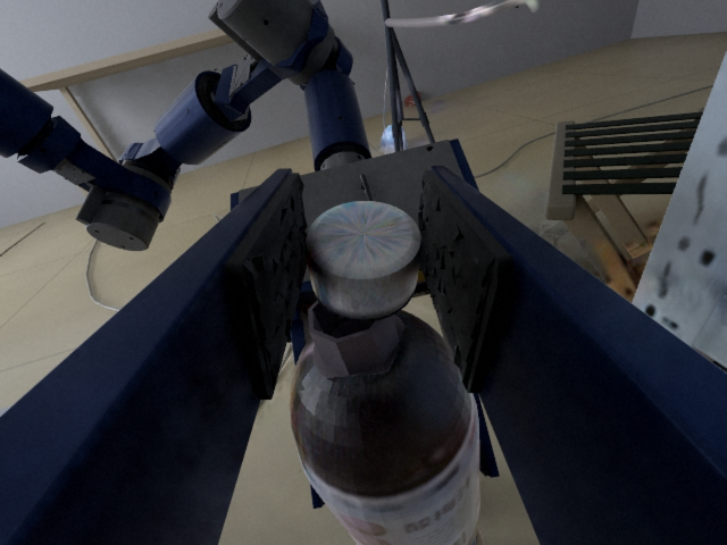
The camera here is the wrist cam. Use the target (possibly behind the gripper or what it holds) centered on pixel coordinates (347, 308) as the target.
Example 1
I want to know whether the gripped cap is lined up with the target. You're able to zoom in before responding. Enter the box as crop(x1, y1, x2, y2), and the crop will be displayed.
crop(240, 190, 480, 430)
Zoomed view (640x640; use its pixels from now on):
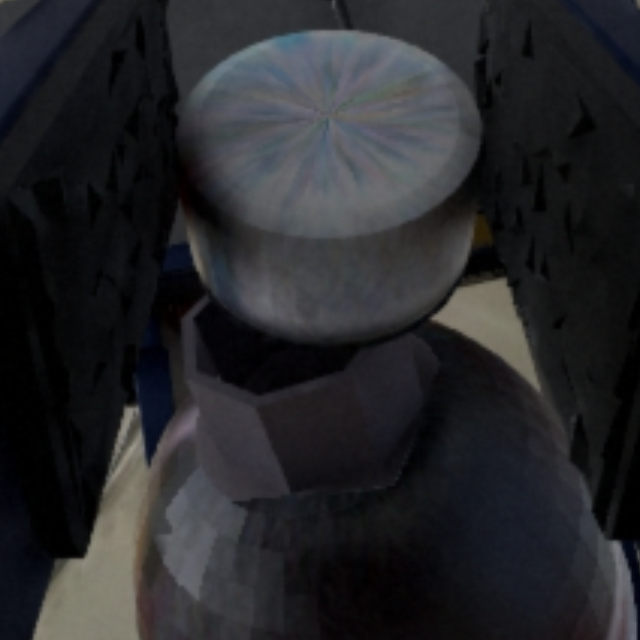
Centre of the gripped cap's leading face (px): [330, 234]
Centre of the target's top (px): [286, 315]
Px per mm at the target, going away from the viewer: 5.7
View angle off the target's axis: 50°
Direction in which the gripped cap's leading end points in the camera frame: [0.03, 0.66, 0.75]
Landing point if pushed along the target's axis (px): [340, 268]
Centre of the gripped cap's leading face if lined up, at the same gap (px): [275, 281]
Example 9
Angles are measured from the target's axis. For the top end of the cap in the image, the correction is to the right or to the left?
left
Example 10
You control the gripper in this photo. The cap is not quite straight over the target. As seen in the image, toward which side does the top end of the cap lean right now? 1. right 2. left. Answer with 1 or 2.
1
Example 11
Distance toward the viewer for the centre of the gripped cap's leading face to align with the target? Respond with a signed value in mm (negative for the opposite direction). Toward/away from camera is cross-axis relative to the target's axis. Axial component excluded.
+5.3
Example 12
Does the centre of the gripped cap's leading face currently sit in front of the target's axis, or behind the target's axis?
Behind
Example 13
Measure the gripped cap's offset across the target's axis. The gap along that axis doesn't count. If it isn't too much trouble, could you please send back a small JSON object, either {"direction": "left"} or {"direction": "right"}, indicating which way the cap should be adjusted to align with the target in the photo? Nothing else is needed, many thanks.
{"direction": "left"}
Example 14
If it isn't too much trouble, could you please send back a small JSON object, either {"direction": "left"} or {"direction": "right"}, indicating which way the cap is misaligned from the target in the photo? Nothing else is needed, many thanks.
{"direction": "right"}
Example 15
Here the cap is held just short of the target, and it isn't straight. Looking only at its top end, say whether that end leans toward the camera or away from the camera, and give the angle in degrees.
Toward the camera, 15°
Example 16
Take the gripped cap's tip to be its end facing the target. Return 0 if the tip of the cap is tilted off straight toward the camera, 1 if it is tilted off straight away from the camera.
1
